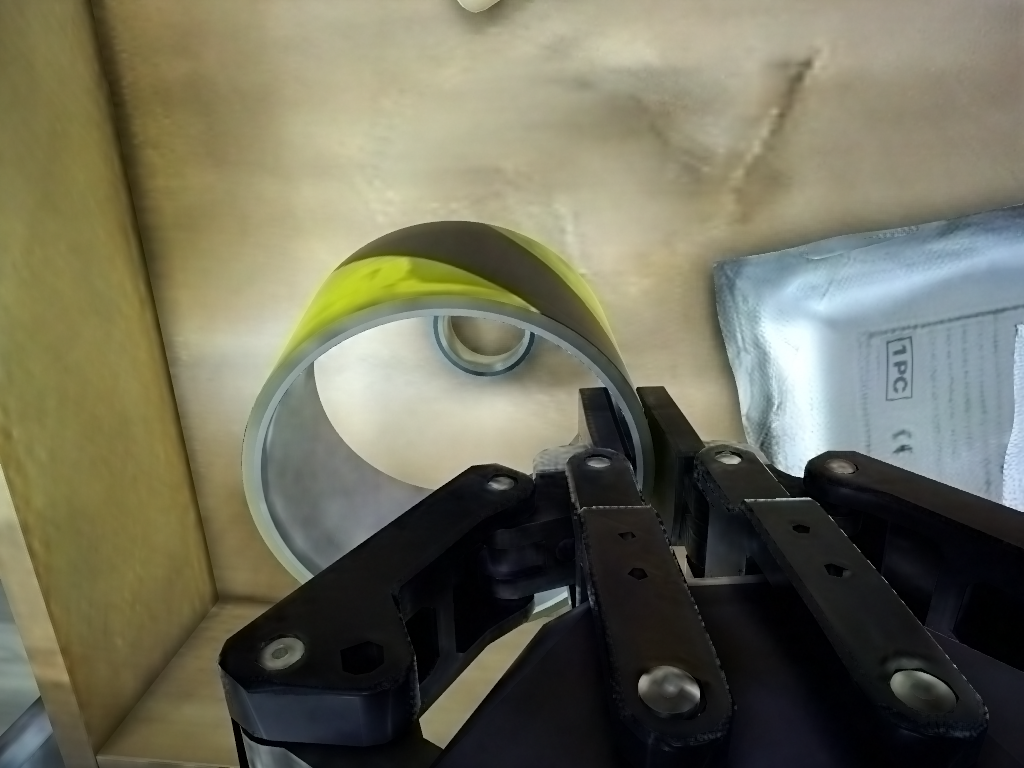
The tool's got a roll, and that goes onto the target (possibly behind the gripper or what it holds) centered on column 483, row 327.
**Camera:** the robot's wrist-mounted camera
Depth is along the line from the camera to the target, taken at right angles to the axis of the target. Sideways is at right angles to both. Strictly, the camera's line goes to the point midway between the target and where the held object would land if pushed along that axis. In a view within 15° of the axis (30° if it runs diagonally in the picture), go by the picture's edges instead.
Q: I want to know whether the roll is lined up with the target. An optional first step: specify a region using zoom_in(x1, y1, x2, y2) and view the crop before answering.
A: zoom_in(190, 190, 660, 660)
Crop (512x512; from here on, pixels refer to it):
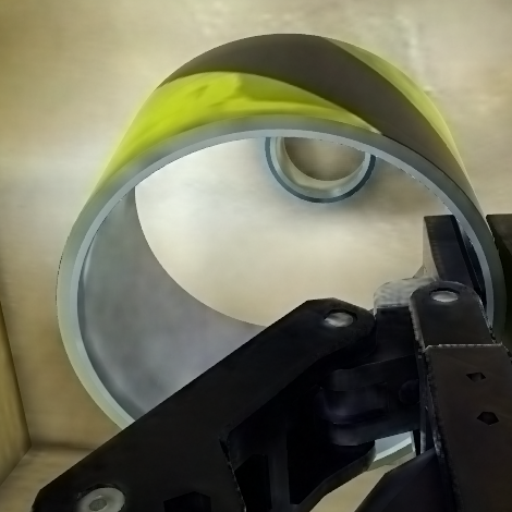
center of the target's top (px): x=320, y=150
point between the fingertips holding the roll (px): x=466, y=255
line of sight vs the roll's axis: 26.9°
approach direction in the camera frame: [0.12, -0.34, 0.93]
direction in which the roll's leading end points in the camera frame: [-0.04, -0.46, 0.89]
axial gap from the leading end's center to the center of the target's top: 43.0 mm
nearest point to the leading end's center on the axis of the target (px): x=293, y=195
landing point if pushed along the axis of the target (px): x=319, y=155
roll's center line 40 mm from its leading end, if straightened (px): x=254, y=267

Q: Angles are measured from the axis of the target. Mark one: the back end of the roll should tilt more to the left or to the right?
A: left

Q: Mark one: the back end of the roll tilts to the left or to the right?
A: right

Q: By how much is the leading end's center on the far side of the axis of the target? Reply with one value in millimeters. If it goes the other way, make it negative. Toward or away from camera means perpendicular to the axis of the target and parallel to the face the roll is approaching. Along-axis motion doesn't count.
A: 1.6

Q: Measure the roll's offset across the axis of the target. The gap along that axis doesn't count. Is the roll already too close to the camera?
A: No

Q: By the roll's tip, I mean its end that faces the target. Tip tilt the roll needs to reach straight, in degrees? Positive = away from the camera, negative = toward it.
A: +1.8°
